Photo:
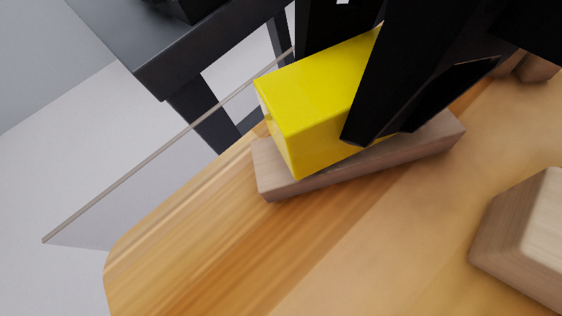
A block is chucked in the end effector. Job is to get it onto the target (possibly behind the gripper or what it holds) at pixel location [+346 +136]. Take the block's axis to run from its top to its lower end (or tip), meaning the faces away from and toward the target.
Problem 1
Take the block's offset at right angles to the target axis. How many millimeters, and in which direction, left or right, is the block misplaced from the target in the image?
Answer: 1.2 mm, left
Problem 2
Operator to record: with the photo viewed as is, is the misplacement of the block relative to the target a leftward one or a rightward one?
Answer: Leftward
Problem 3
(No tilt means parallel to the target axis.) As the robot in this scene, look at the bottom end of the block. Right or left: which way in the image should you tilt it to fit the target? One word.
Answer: right
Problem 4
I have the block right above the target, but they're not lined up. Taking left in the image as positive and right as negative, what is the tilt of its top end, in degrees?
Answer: -3.2°
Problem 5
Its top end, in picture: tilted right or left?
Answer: right
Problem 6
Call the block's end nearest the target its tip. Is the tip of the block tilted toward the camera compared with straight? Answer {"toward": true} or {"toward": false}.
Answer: {"toward": true}
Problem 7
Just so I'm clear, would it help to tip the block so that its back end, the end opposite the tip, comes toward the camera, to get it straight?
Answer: Yes
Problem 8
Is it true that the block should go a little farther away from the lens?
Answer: No
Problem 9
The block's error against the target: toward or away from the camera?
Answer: Away
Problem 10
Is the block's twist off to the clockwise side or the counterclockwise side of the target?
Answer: counterclockwise
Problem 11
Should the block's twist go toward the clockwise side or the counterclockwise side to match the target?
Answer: clockwise
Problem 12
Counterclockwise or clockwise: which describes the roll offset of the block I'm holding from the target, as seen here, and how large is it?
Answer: Counterclockwise, 11.2°.
